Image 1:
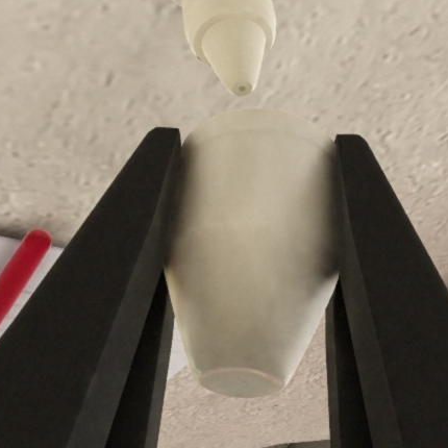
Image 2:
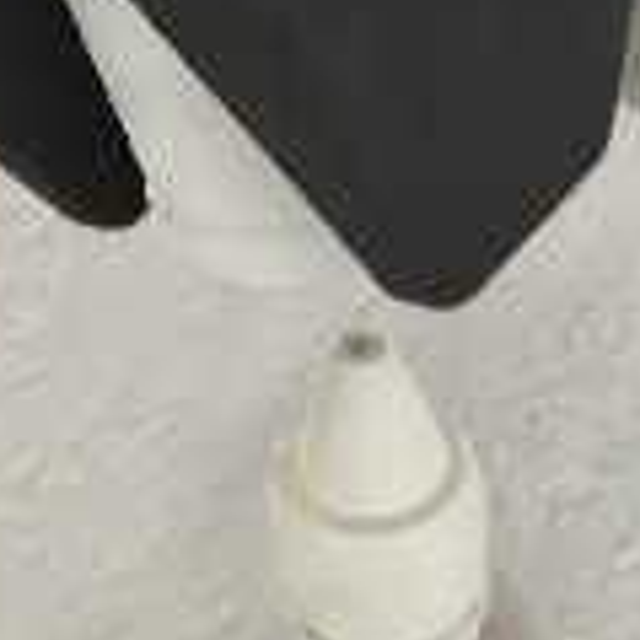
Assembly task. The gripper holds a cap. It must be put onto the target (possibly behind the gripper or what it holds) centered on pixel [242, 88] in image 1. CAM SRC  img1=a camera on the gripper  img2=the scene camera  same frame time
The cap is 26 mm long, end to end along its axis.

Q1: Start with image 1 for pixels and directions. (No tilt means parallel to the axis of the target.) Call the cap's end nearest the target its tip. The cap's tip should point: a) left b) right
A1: a

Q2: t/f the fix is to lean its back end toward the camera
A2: false

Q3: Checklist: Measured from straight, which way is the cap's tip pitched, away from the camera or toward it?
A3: The tip is pitched 2° away from the camera.

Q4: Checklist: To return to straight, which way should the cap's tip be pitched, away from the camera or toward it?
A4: The tip should be pitched 2° toward the camera.
